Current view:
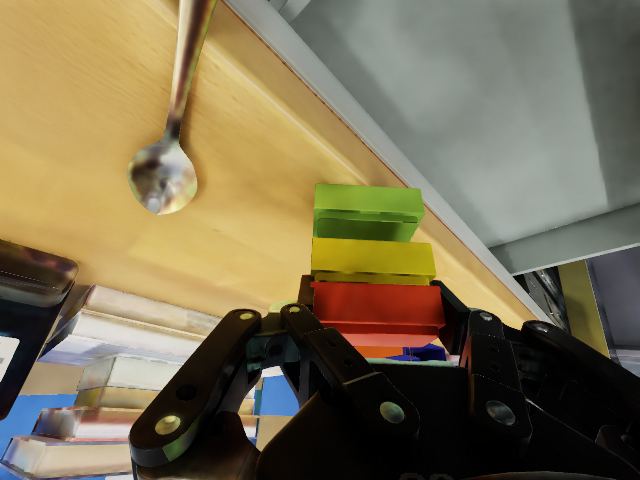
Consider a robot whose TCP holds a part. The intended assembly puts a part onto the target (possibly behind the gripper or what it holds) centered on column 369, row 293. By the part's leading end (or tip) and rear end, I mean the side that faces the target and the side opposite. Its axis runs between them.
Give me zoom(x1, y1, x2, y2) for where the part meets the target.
zoom(280, 220, 480, 420)
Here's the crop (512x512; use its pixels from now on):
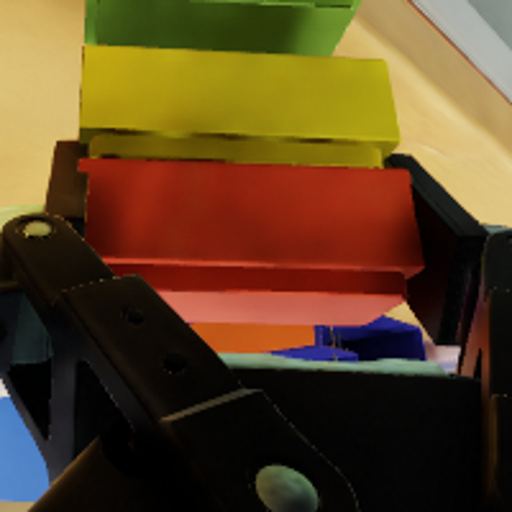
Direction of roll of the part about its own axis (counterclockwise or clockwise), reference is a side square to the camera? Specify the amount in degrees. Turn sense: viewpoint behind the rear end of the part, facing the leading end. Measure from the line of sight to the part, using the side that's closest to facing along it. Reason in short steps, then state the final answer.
Across its leading end, its midline runs from (77, 186) to (380, 196)
Square to the camera, that would run from (79, 197) to (388, 184)
So it's rolled about 12° clockwise
=> 12° clockwise
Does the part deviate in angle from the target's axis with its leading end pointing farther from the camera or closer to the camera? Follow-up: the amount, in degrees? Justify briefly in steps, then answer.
Leading end at (229, 191)
20 mm back along its center line: (236, 288)
If it were straight, that would be at (235, 288)
The difference has a component of 0.5 px farther from the camera
At about 1.33 px/mm, that's 0.5 / 1.33 = 0.4 mm
Its rear end leans asin(0.4 / 20) = 1° that way, so its leading end points closer to the camera
=> 1° closer
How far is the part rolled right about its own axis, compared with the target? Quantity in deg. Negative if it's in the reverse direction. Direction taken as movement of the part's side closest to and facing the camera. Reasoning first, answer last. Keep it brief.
Across its leading end, its midline runs from (77, 186) to (380, 196)
Matched to the target, that would run from (77, 186) to (380, 196)
So it's rolled about 0°
=> 0
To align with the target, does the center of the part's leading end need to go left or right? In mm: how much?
0.3 mm left
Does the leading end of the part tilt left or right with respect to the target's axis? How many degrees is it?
1° left
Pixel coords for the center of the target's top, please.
(227, 187)
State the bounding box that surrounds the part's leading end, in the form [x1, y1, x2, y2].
[75, 156, 410, 220]
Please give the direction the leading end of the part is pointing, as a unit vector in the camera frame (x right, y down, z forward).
[0.02, -0.86, 0.51]
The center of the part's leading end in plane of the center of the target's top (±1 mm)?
Yes
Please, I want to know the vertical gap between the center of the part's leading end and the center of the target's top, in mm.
0.9
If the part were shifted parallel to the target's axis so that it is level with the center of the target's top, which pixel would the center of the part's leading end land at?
(229, 187)
